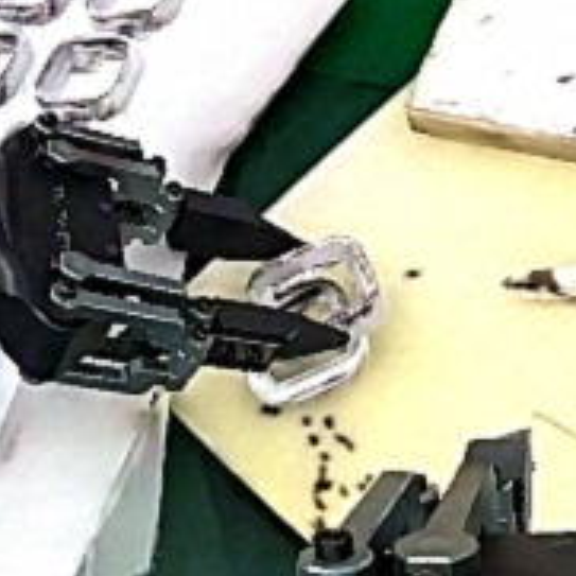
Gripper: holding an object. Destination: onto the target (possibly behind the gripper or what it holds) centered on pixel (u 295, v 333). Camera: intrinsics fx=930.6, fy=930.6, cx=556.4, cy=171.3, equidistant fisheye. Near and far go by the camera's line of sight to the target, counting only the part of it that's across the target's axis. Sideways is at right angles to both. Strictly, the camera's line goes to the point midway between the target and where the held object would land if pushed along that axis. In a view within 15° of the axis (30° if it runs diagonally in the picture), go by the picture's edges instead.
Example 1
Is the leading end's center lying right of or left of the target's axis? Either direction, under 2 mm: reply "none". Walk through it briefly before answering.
Leading end at (318, 305), target at (295, 333)
Gap along the axis ≈ 10.0 mm
Pushed straight on, it lands at (324, 317)
Its miss has a component of 33.1 px right
Scale that way ≈ 2.54 px/mm
Offset = 33.1 / 2.54 = 13.0 mm
Final answer: right
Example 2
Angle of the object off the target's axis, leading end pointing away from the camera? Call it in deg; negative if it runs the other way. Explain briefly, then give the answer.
If it were straight, the object would be seen about 31° from end-on
It's seen about 38° from end-on
Its back end leans 38 - 31 = 7° away from the camera, so its leading end points towards the camera
Final answer: -7
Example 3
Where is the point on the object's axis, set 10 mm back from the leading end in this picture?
(311, 290)
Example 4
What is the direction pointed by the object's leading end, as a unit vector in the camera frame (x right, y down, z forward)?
[0.09, 0.66, 0.75]
